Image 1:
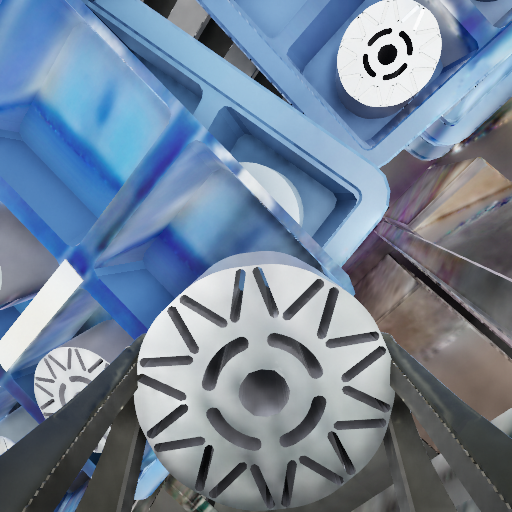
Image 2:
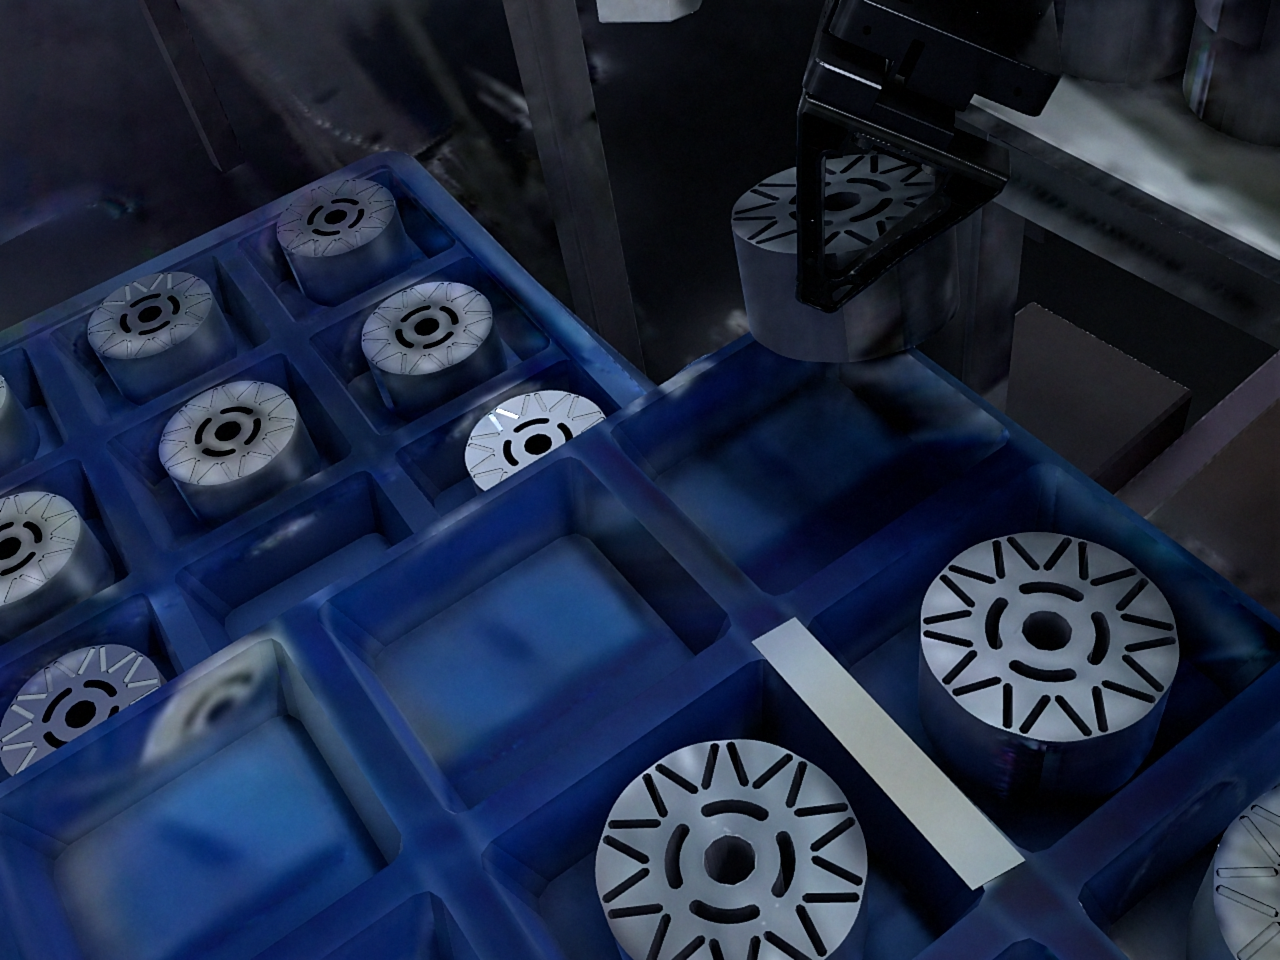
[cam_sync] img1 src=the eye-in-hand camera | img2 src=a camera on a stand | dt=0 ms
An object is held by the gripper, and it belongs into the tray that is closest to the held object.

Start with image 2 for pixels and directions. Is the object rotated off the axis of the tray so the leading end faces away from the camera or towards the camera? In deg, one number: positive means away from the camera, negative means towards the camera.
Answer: -13
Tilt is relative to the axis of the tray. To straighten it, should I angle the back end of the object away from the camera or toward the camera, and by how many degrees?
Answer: Toward the camera, 13 degrees
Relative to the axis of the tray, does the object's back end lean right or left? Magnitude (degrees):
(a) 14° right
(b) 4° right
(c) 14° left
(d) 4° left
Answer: d
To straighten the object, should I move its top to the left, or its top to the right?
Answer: Top to the right
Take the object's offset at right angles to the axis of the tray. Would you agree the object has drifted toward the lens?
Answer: No
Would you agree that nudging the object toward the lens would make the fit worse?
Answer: No
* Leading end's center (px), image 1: x=261, y=338
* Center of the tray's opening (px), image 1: x=207, y=280
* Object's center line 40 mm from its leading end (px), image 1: x=264, y=392
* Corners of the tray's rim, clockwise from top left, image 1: x=196, y=133, x=352, y=294, x=217, y=402, x=89, y=268
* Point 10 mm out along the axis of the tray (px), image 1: x=200, y=286
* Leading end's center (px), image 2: x=852, y=306
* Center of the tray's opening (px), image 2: x=804, y=434
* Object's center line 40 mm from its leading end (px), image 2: x=840, y=202
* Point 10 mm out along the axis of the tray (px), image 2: x=803, y=415
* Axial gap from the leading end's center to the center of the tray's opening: 29.4 mm
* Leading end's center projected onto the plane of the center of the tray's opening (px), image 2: x=853, y=364
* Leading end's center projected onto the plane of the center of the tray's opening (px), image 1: x=273, y=311
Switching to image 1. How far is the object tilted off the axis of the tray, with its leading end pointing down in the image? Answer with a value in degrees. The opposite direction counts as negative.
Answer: 6
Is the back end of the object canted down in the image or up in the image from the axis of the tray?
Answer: Up
